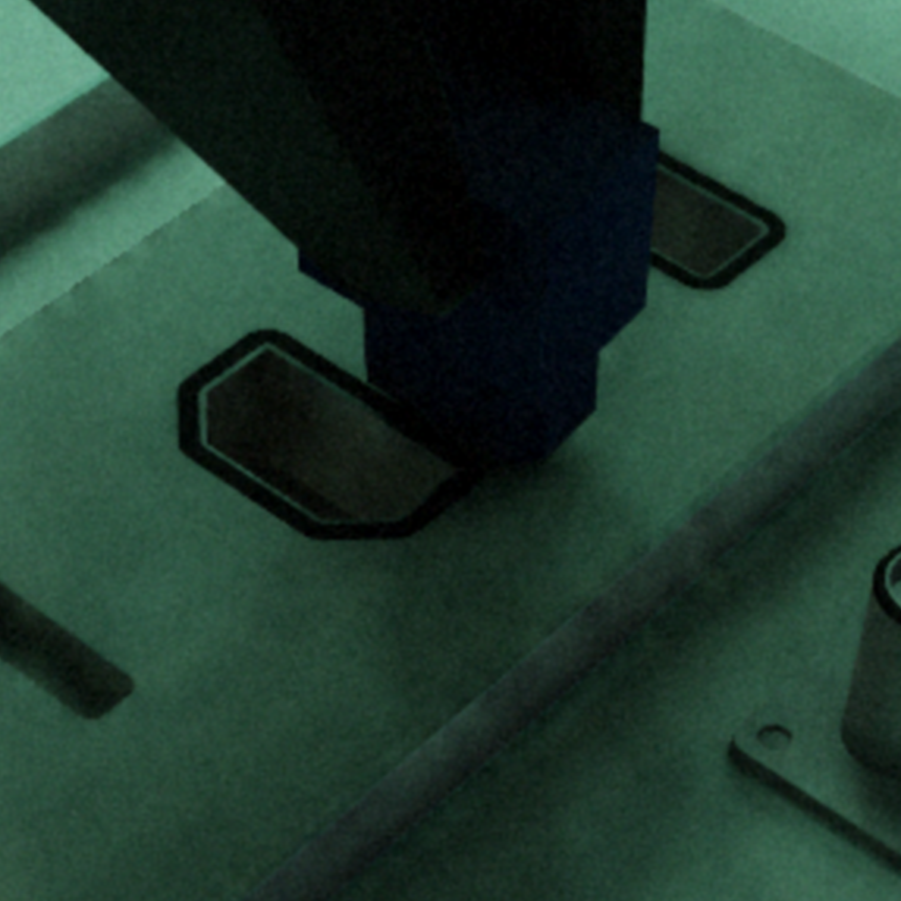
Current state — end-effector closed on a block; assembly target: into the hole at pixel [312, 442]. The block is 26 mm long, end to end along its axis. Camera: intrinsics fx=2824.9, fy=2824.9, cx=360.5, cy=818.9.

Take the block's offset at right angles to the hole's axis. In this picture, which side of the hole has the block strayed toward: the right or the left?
It has strayed toward the right.
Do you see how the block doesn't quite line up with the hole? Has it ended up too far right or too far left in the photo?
It's ended up too far right.
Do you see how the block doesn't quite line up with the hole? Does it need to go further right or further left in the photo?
It needs to go further left.
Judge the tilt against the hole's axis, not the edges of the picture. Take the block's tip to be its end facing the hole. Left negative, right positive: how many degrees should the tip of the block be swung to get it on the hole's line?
-2°
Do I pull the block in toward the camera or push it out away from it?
Pull it in toward the camera, 3.2 mm.
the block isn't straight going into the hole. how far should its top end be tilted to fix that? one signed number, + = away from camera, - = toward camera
+5°
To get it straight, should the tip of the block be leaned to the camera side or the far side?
Lean it 5° to the camera side.
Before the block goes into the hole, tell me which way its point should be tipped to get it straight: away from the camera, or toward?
Toward
